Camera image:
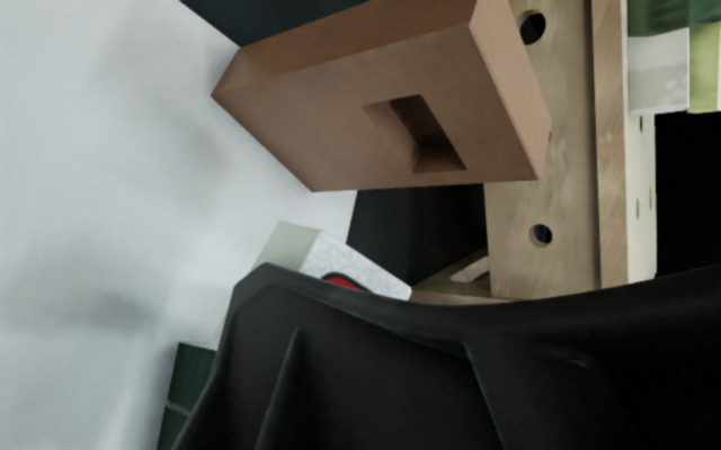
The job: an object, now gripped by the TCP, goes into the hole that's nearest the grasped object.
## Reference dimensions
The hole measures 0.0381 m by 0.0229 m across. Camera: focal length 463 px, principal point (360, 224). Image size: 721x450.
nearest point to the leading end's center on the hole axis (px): (368, 275)
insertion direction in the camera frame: [0.32, -0.86, 0.41]
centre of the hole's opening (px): (415, 138)
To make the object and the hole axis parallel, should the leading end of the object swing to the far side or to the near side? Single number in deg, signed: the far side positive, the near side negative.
11.6
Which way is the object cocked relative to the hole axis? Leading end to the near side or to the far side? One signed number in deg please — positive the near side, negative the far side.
11.6
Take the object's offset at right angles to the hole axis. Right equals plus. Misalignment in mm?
-7.7 mm
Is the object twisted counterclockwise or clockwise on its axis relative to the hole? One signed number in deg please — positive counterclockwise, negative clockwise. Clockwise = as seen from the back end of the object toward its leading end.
9.2
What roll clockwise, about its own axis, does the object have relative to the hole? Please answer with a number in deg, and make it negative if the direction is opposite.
-9.2
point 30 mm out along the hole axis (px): (390, 213)
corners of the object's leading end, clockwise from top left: (279, 218), (322, 227), (413, 288), (366, 273)
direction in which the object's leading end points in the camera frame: [0.44, -0.87, 0.21]
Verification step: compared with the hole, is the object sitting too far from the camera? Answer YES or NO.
NO
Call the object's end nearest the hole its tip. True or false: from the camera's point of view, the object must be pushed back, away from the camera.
True
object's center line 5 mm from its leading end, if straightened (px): (341, 270)
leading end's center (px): (347, 254)
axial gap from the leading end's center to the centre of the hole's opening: 51.8 mm
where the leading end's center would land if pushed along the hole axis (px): (401, 110)
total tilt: 13.4°
